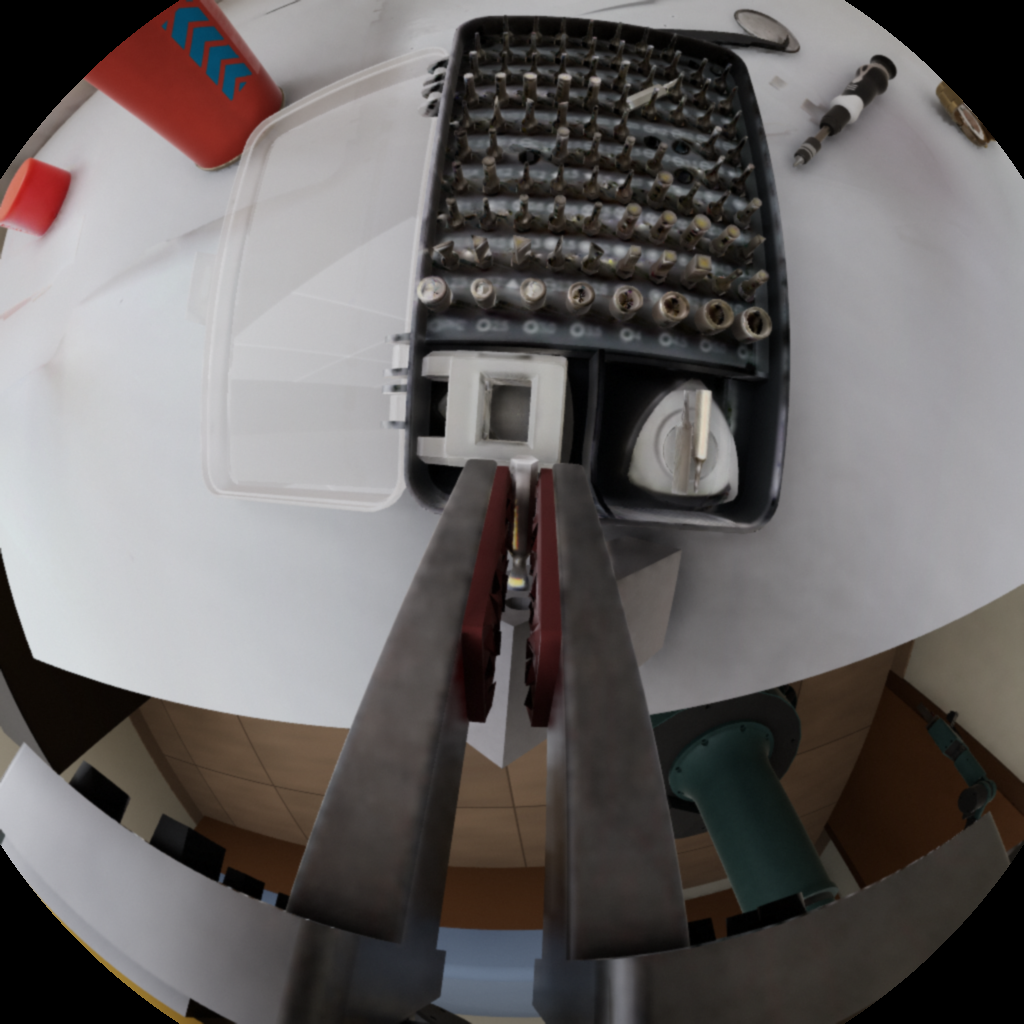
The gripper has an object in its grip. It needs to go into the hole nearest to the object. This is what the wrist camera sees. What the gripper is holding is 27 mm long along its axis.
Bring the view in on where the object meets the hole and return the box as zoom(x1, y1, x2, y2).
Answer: zoom(390, 400, 610, 620)
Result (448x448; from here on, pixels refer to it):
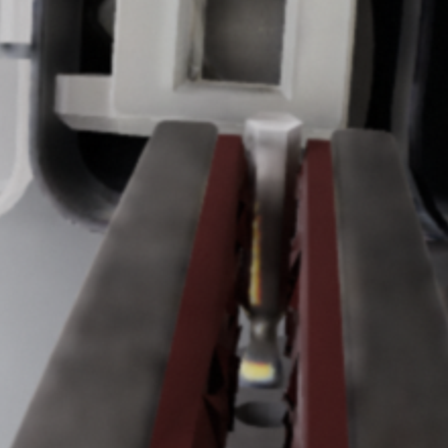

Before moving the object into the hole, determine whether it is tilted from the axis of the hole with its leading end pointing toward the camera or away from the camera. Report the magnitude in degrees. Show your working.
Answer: If it were straight, the object would be seen about 68° from end-on
It's seen about 51° from end-on
Its back end leans 68 - 51 = 17° toward the camera, so its leading end points away from the camera
Answer: away, 17 deg

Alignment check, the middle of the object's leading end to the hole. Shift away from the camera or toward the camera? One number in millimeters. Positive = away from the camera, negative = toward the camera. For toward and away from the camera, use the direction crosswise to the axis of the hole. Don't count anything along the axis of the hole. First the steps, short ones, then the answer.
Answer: Leading end at (261, 386), hole at (264, 414)
Gap along the axis ≈ 3.1 mm
Pushed straight in, it lands at (258, 415)
Its miss has a component of 1.8 px toward the camera
Scale that way ≈ 4.12 px/mm
Offset = 1.8 / 4.12 = 0.4 mm
Answer: 0.4

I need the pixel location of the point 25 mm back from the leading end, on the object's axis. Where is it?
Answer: (273, 146)

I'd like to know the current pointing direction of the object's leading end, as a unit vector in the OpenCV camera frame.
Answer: [-0.03, 0.88, 0.48]

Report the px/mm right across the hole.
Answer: 10.2

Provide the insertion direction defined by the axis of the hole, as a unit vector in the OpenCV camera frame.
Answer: [-0.07, 0.98, 0.20]

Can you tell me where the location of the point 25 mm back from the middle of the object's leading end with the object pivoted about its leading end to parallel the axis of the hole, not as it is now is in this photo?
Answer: (280, 126)

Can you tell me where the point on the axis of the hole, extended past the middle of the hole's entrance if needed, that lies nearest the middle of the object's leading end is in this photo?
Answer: (267, 385)
